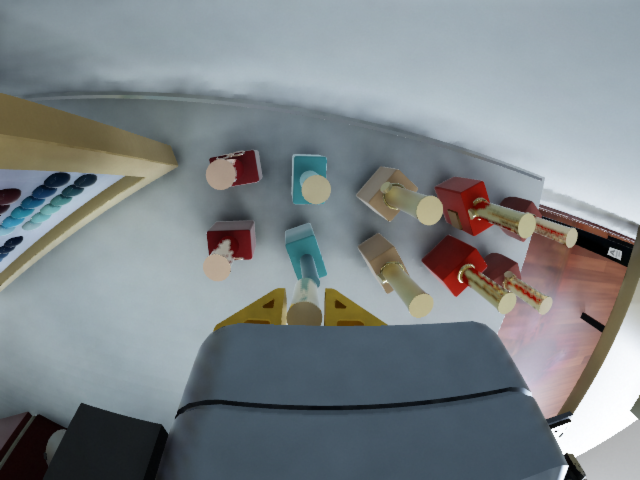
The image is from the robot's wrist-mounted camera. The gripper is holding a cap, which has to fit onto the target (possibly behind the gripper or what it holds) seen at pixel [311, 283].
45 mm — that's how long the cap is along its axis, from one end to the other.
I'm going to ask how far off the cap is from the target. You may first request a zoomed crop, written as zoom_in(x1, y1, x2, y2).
zoom_in(240, 240, 340, 340)
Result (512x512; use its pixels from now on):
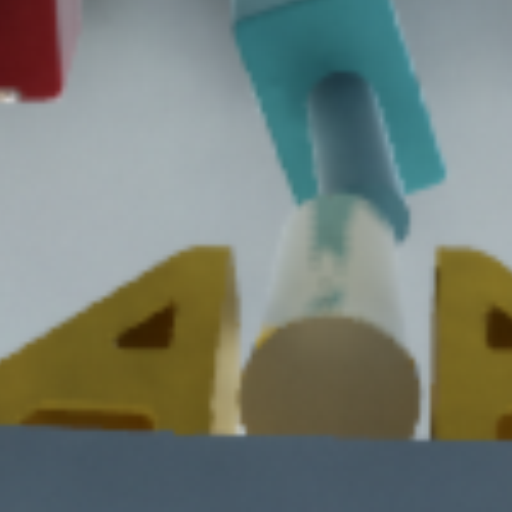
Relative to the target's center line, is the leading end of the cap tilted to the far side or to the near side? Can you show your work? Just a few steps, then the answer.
Leading end at (337, 249)
30 mm back along its center line: (332, 341)
If it were straight, that would be at (361, 388)
The difference has a component of 48.3 px to the near side
At about 9.8 px/mm, that's 48.3 / 9.8 = 4.9 mm
Its rear end leans asin(4.9 / 30) = 9° that way, so its leading end points to the far side
Final answer: far side
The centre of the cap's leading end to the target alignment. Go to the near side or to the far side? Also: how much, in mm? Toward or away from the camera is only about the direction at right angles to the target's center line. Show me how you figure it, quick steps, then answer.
Leading end at (337, 249), target at (367, 221)
Gap along the axis ≈ 2.9 mm
Pushed straight on, it lands at (336, 238)
Its miss has a component of 10.4 px to the far side
Scale that way ≈ 8.44 px/mm
Offset = 10.4 / 8.44 = 1.2 mm
Final answer: 1.2 mm to the near side
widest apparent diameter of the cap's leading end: 118 px
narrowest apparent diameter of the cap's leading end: 112 px
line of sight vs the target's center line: 24 deg
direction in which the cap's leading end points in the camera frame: [-0.03, -0.12, 0.99]
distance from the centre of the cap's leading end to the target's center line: 3.8 mm
